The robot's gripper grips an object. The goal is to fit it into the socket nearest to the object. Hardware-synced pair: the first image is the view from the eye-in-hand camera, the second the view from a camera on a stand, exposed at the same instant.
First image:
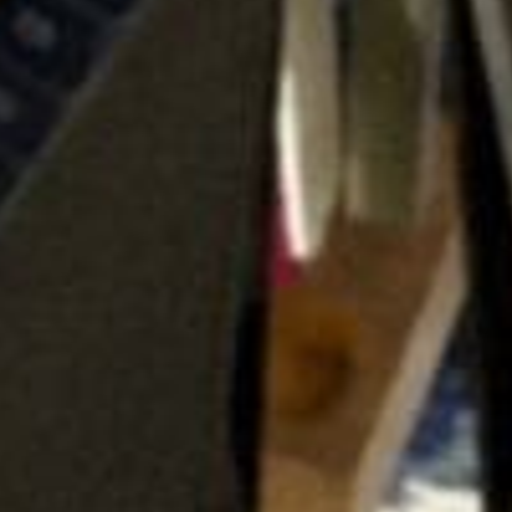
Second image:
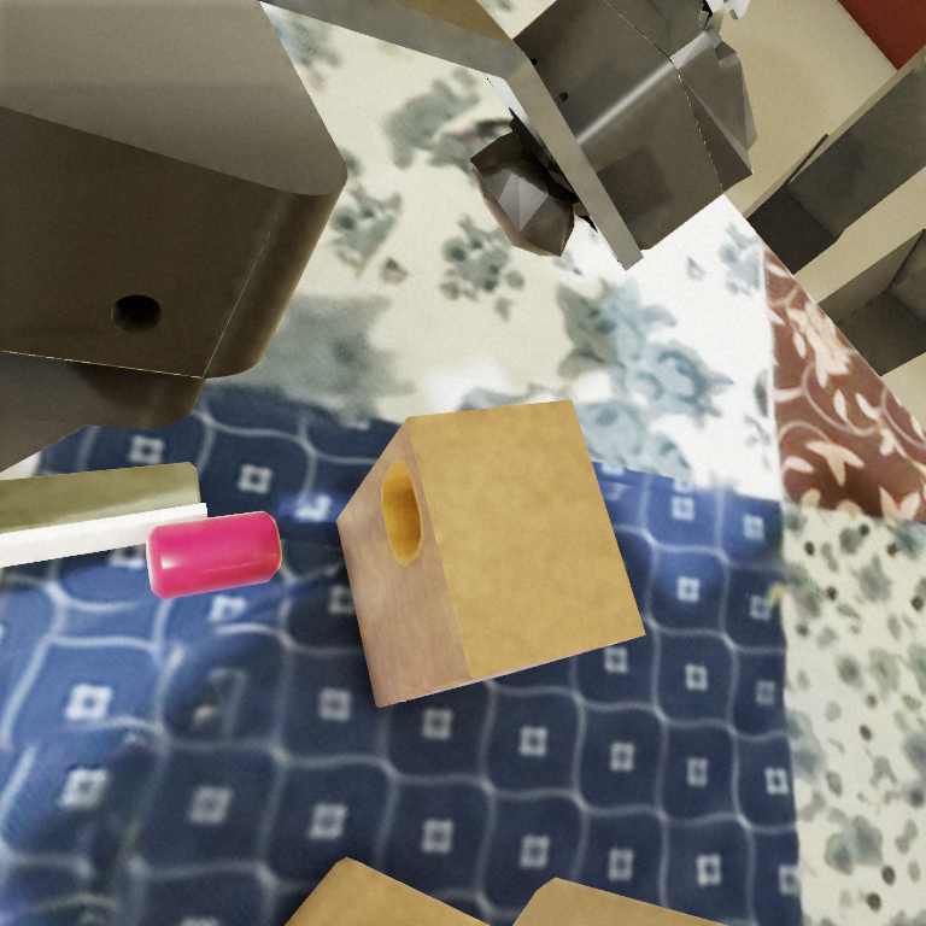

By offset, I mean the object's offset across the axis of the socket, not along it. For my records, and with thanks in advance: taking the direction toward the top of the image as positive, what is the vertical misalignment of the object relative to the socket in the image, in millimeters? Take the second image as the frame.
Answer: -2.1 mm
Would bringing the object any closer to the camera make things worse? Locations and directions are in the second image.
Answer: Yes
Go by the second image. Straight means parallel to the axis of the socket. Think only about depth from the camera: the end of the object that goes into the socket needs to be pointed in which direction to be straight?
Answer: Toward the camera
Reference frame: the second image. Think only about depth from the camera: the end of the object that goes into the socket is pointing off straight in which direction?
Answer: Away from the camera
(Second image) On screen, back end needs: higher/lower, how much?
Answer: Lower, 1.6°
